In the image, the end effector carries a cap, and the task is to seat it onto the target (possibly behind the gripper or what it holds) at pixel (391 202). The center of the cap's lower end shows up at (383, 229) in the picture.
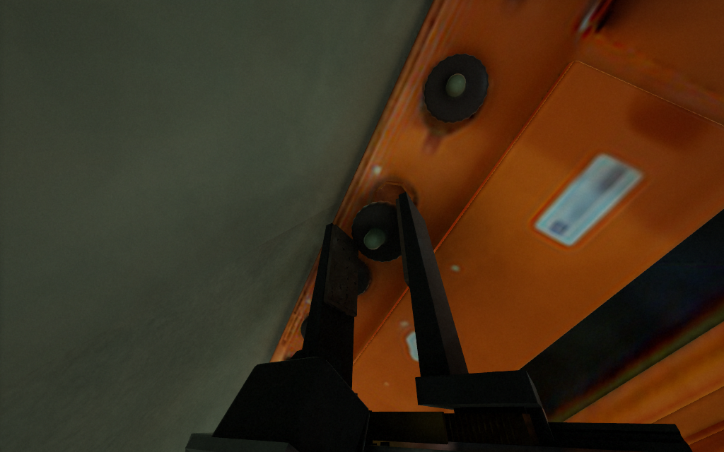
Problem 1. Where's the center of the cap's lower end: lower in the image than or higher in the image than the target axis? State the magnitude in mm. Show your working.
Leading end at (383, 229), target at (391, 202)
Gap along the axis ≈ 33.2 mm
Pushed straight on, it lands at (393, 215)
Its miss has a component of 12.3 px down in the image
Scale that way ≈ 1.34 px/mm
Offset = 12.3 / 1.34 = 9.2 mm
Final answer: lower, 9.2 mm

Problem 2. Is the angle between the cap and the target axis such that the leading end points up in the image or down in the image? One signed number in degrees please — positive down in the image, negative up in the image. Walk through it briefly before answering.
Leading end at (383, 229)
20 mm back along its center line: (373, 240)
If it were straight, that would be at (374, 242)
The difference has a component of 1.9 px up in the image
At about 1.76 px/mm, that's 1.9 / 1.76 = 1.1 mm
Its rear end leans asin(1.1 / 20) = 3° that way, so its leading end points down in the image
Final answer: 3

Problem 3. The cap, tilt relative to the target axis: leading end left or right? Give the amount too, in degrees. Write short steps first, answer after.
Leading end at (383, 229)
20 mm back along its center line: (373, 240)
If it were straight, that would be at (374, 242)
The difference has a component of 1.6 px left
At about 1.85 px/mm, that's 1.6 / 1.85 = 0.9 mm
Its rear end leans asin(0.9 / 20) = 3° that way, so its leading end points right
Final answer: right, 3°

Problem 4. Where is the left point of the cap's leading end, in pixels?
(355, 226)

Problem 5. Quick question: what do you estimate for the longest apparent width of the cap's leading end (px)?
60 px

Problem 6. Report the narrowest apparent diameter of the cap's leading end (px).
55 px

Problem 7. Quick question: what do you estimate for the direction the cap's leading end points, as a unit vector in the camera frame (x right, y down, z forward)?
[0.35, -0.25, 0.90]

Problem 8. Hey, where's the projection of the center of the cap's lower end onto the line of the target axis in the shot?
(380, 214)
